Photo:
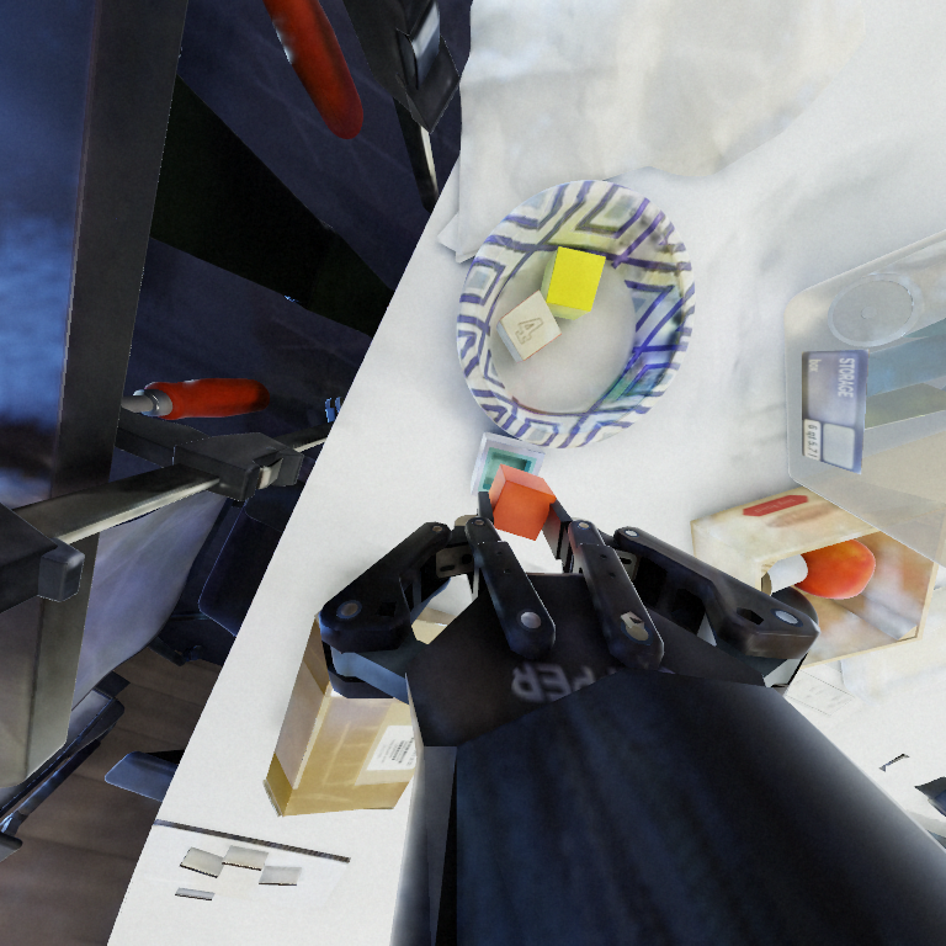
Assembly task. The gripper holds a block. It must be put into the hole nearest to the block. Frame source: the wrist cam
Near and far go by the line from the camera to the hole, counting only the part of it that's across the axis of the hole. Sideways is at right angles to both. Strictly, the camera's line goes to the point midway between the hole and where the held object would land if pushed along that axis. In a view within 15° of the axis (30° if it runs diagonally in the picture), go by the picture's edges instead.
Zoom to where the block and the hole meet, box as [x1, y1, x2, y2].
[440, 430, 570, 560]
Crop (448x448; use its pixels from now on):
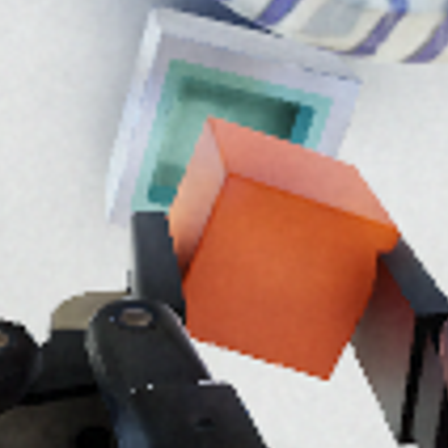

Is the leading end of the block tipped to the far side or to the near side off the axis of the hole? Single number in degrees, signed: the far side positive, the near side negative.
0

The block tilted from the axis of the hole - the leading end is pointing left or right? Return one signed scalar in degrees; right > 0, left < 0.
0

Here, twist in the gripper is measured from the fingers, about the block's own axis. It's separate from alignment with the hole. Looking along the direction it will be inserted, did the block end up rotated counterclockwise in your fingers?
No

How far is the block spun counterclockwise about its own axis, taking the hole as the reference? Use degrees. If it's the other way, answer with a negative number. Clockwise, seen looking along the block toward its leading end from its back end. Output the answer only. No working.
-5
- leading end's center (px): [253, 208]
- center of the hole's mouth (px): [229, 155]
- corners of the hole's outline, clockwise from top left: [180, 74], [316, 107], [275, 231], [145, 201]
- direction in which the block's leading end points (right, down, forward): [-0.01, -0.32, 0.95]
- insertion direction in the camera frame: [-0.01, -0.32, 0.95]

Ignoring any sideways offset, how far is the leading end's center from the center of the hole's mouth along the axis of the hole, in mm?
Unclear at this size: about 16 to 38 mm. A closer look would settle it.
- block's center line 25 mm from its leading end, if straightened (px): [275, 266]
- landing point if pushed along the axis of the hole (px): [231, 154]
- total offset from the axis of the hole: 0.6 mm
